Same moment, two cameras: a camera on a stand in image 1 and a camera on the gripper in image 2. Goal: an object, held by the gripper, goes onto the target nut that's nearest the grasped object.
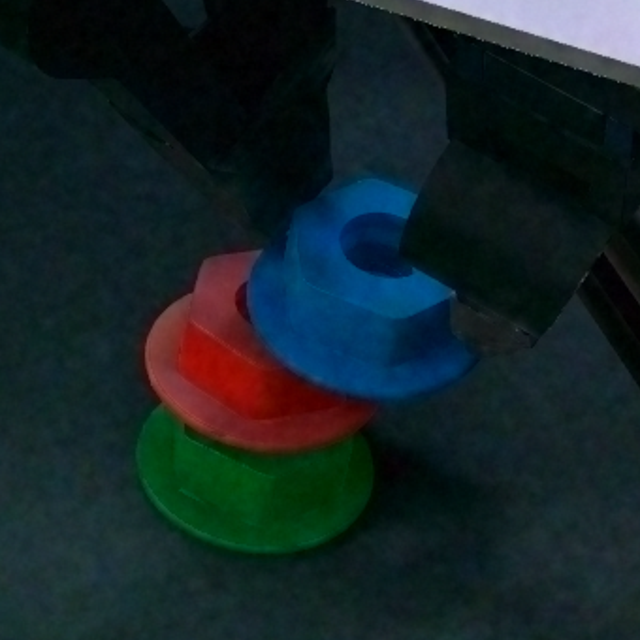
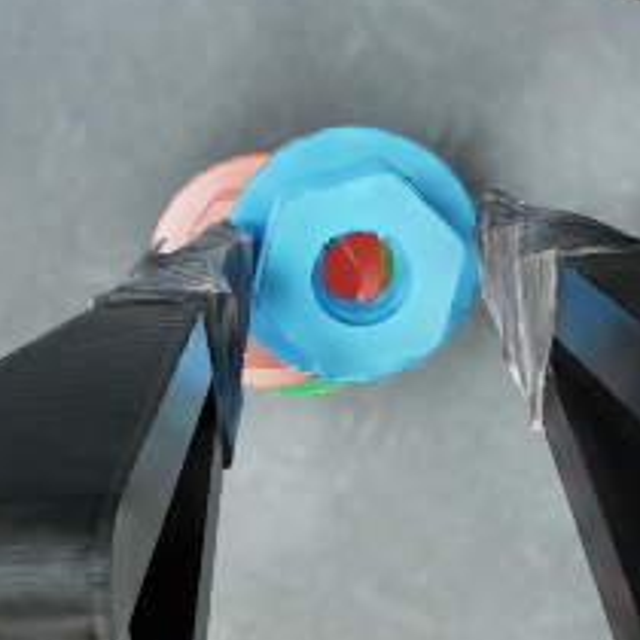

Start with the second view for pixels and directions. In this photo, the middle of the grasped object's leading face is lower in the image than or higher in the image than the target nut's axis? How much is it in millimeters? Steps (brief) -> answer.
Leading end at (352, 254), target nut at (265, 285)
Gap along the axis ≈ 4.1 mm
Pushed straight on, it lands at (350, 249)
Its miss has a component of 35.6 px up in the image
Scale that way ≈ 7.24 px/mm
Offset = 35.6 / 7.24 = 4.9 mm
So: higher, 4.9 mm

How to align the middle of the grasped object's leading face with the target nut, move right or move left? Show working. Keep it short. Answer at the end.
Leading end at (352, 254), target nut at (265, 285)
Gap along the axis ≈ 4.1 mm
Pushed straight on, it lands at (350, 249)
Its miss has a component of 84.8 px right
Scale that way ≈ 7.34 px/mm
Offset = 84.8 / 7.34 = 11.6 mm
So: left

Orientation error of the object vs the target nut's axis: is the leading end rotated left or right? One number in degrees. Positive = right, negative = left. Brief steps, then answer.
Leading end at (352, 254)
10 mm back along its center line: (359, 272)
If it were straight, that would be at (357, 266)
The difference has a component of 2.4 px right
At about 8.03 px/mm, that's 2.4 / 8.03 = 0.3 mm
Its back end leans asin(0.3 / 10) = 2° that way, so its leading end points left
So: -2

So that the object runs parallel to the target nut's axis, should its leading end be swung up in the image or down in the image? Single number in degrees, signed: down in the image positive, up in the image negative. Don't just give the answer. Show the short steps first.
Leading end at (352, 254)
10 mm back along its center line: (359, 272)
If it were straight, that would be at (357, 266)
The difference has a component of 5.6 px down in the image
At about 7.94 px/mm, that's 5.6 / 7.94 = 0.7 mm
Its back end leans asin(0.7 / 10) = 4° that way, so its leading end points up in the image
So: +4
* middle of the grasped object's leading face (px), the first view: (370, 309)
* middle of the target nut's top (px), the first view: (279, 303)
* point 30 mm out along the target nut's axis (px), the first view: (314, 136)
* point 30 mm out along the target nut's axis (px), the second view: (262, 333)
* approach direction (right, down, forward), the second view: [0.02, -0.09, 1.00]
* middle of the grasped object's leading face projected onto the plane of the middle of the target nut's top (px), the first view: (364, 330)

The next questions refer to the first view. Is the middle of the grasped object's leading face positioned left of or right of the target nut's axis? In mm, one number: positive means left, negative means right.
-12.5
